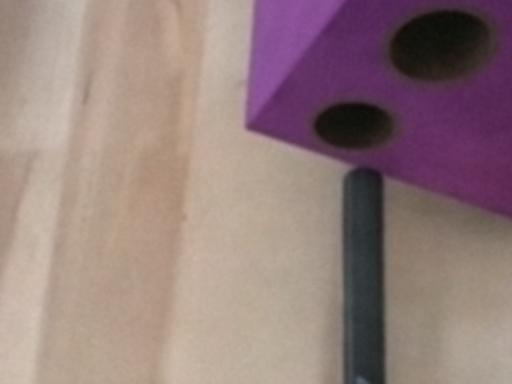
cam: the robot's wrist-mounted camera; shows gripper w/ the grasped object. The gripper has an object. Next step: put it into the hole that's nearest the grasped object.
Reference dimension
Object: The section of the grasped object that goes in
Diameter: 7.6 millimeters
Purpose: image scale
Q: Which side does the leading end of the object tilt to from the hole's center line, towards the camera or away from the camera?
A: towards
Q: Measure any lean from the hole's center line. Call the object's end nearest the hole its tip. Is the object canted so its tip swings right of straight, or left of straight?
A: Left
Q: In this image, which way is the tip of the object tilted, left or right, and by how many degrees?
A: Left, 4 degrees
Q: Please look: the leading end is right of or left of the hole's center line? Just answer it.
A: right
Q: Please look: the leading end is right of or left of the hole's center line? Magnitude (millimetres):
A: right, 2 mm
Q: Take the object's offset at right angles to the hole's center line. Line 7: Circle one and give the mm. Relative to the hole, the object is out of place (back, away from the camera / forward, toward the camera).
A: Back, away from the camera, 3 mm
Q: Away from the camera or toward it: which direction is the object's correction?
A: Toward the camera.
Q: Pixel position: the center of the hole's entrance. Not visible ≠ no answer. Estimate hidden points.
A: (353, 127)
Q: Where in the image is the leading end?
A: (362, 167)
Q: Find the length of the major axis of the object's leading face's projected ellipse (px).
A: 41 px
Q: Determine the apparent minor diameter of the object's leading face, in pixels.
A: 15 px
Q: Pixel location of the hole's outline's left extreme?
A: (313, 126)
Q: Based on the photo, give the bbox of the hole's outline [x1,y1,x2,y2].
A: [313, 102, 394, 149]
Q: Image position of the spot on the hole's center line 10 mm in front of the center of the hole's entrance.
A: (350, 186)
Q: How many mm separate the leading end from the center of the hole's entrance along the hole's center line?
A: 5 mm
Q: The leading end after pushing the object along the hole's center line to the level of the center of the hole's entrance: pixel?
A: (364, 137)
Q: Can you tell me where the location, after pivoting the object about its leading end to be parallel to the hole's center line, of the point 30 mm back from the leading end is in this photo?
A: (351, 345)
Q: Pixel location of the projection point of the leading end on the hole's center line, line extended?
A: (351, 158)
